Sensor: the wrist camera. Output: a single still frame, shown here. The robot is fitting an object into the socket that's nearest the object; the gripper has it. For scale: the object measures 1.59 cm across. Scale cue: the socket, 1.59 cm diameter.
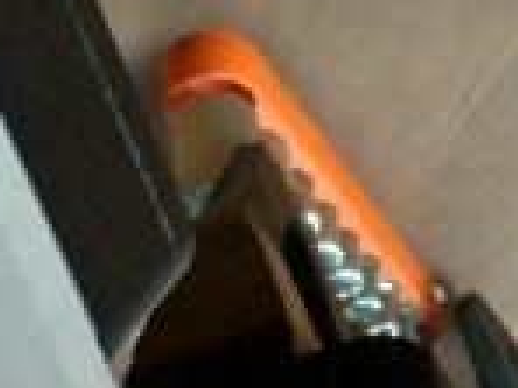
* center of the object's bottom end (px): (214, 118)
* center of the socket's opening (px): (212, 106)
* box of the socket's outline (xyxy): [169, 78, 255, 133]
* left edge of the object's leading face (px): (171, 122)
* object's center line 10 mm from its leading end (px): (218, 161)
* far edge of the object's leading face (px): (216, 145)
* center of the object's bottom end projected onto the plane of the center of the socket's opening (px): (212, 106)
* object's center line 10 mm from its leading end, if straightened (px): (218, 162)

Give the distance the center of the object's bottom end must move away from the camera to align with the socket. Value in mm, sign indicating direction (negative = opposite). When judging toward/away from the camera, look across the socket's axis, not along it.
0.0
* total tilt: 2°
